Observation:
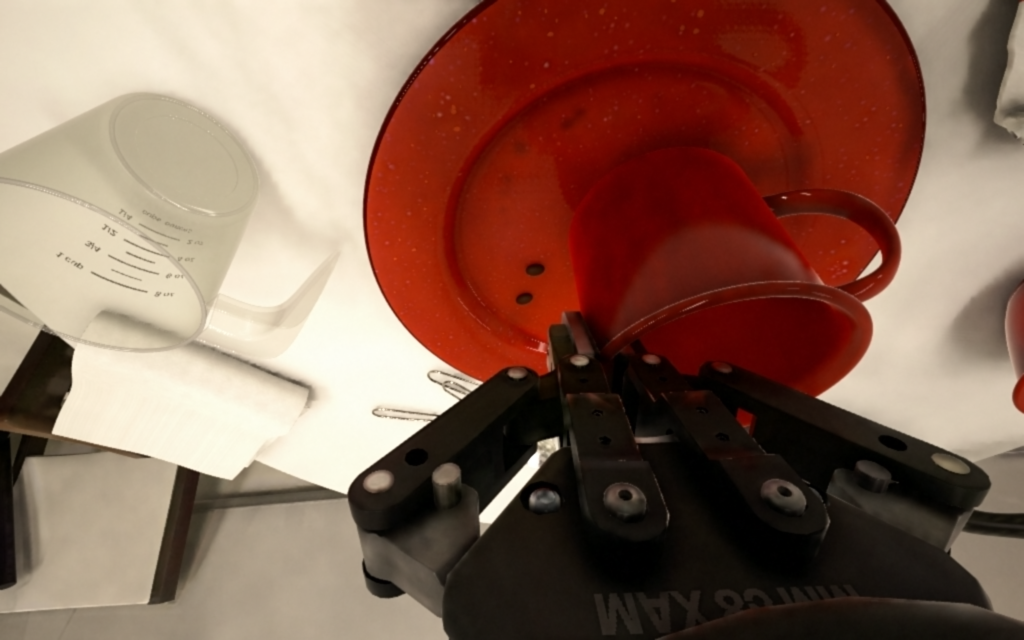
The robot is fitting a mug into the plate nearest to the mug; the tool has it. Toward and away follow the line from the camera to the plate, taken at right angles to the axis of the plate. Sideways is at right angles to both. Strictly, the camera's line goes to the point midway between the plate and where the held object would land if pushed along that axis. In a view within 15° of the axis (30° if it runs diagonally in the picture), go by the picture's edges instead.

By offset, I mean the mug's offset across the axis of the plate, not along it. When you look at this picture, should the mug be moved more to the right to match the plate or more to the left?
left

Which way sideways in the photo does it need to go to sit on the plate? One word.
left

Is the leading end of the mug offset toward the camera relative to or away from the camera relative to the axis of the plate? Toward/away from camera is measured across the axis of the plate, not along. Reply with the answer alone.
toward

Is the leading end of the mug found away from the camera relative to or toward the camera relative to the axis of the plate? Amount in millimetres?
14.9 mm toward

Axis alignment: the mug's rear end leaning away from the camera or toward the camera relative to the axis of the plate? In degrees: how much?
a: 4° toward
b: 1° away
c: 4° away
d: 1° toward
c

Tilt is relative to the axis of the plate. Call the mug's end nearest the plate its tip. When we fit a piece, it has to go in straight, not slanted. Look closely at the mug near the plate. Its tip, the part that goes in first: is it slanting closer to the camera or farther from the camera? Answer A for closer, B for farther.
A
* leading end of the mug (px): (655, 226)
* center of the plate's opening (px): (627, 247)
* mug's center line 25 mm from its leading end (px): (671, 265)
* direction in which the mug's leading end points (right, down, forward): [-0.05, -0.77, 0.63]
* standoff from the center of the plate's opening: 10.5 mm
